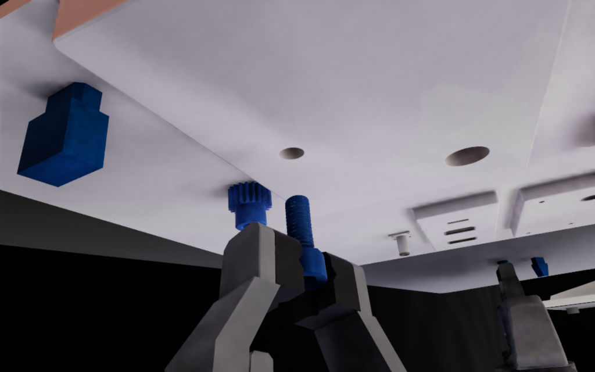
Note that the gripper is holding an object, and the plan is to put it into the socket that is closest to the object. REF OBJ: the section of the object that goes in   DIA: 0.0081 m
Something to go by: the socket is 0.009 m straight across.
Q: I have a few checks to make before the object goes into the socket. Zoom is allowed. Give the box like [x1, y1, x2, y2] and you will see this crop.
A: [180, 70, 420, 310]
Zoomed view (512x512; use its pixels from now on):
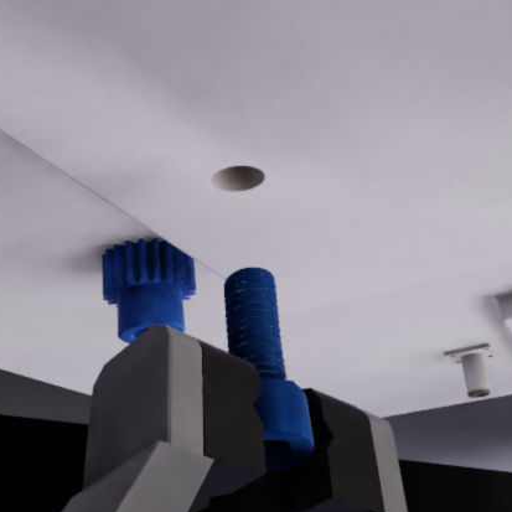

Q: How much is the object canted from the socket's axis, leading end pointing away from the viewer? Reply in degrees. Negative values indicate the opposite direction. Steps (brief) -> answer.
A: If it were straight, the object would be seen about 70° from end-on
It's seen about 53° from end-on
Its back end leans 70 - 53 = 17° toward the viewer, so its leading end points away from the viewer
=> 17

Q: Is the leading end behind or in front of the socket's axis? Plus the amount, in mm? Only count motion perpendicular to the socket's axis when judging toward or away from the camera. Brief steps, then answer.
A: Leading end at (249, 282), socket at (237, 179)
Gap along the axis ≈ 21.2 mm
Pushed straight in, it lands at (236, 160)
Its miss has a component of 19.0 px toward the viewer
Scale that way ≈ 2.86 px/mm
Offset = 19.0 / 2.86 = 6.6 mm
=> In front, 6.6 mm

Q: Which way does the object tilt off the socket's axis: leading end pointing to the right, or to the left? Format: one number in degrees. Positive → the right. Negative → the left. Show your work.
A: Leading end at (249, 282)
20 mm back along its center line: (260, 399)
If it were straight, that would be at (262, 413)
The difference has a component of 0.8 px to the left
At about 7.14 px/mm, that's 0.8 / 7.14 = 0.1 mm
Its back end leans asin(0.1 / 20) = 0° that way
=> 0

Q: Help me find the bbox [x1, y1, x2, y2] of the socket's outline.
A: [210, 166, 264, 191]

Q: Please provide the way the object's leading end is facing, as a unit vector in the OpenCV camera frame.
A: [-0.08, -0.77, 0.63]

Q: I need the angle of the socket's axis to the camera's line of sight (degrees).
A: 62 degrees

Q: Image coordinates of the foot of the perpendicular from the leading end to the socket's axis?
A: (249, 297)
